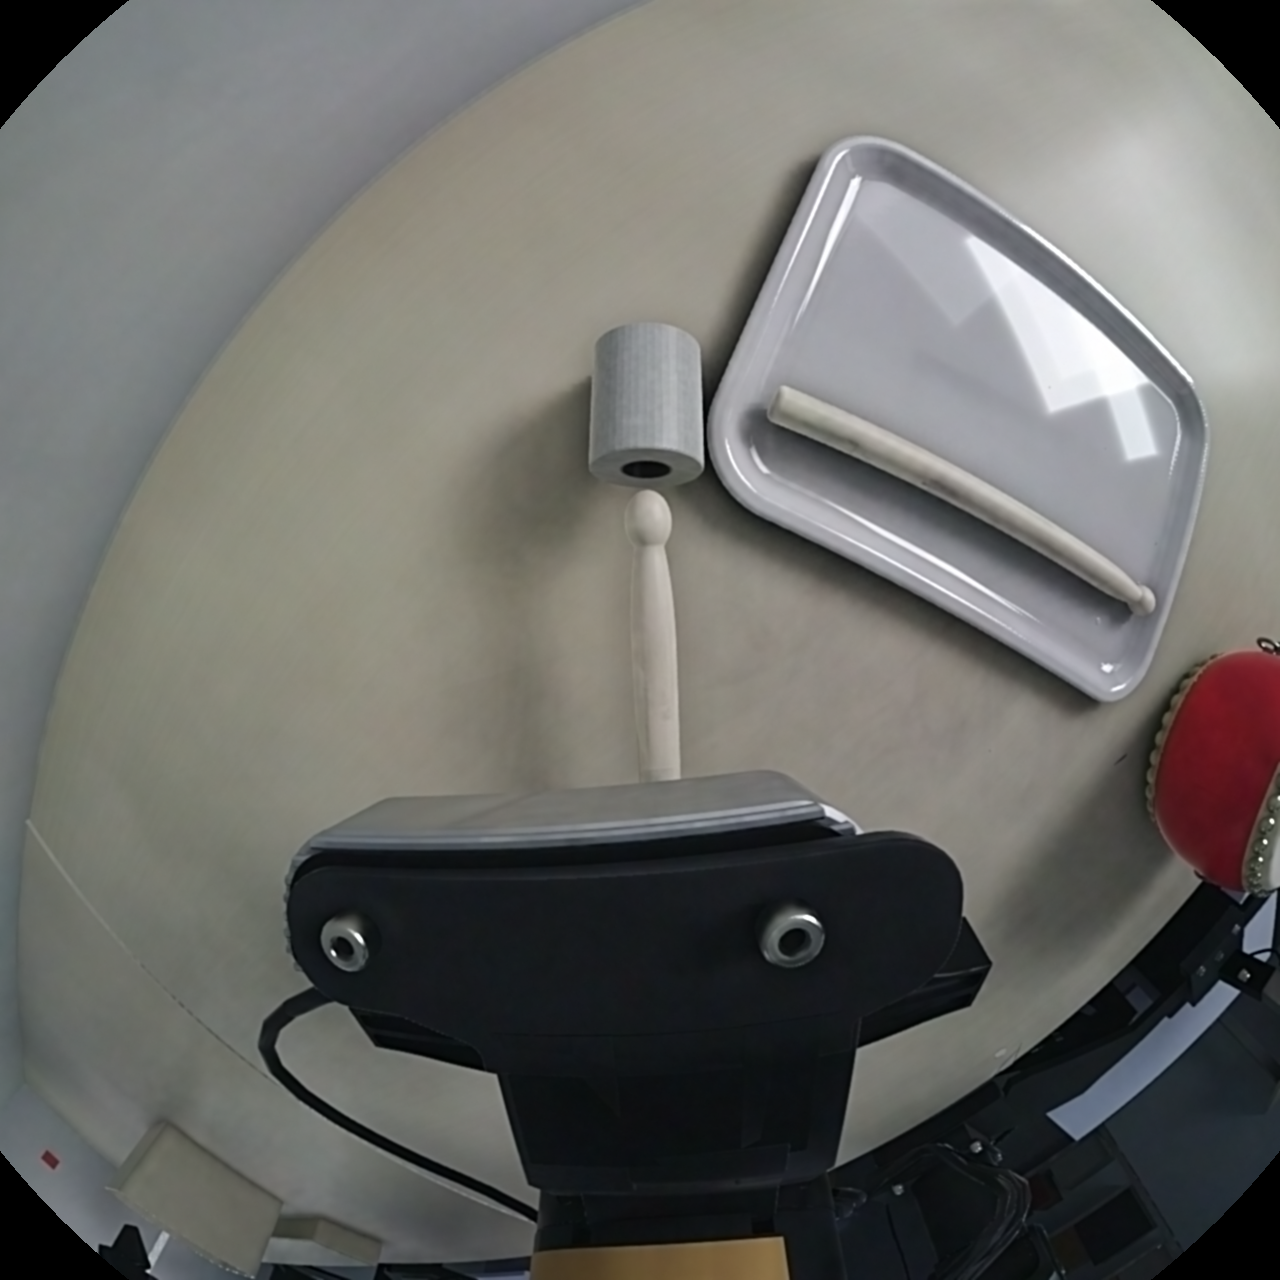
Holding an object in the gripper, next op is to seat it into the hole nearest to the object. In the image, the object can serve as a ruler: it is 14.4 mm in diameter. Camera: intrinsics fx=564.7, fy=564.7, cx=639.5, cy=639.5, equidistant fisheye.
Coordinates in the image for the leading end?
(646, 490)
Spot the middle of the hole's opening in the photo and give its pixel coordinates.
(646, 469)
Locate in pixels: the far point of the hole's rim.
(646, 478)
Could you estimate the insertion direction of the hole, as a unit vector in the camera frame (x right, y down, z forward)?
[0.01, -1.00, 0.06]
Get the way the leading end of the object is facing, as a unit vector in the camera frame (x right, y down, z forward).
[-0.05, -0.97, -0.22]
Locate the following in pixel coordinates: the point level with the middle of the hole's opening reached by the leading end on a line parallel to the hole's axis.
(646, 466)
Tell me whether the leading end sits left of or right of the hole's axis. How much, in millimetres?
0 mm
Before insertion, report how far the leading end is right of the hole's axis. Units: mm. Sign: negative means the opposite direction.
0
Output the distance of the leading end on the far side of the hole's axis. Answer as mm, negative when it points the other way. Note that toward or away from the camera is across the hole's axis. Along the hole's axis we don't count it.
-3
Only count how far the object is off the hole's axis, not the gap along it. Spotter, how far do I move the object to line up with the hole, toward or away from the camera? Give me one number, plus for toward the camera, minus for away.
-3 mm
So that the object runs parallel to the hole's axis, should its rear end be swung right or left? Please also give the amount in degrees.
3° left
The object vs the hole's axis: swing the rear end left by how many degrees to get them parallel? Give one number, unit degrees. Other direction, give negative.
3
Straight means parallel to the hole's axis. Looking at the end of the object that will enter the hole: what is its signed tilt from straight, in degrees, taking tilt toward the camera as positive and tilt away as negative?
16°
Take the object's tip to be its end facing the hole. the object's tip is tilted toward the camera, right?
yes
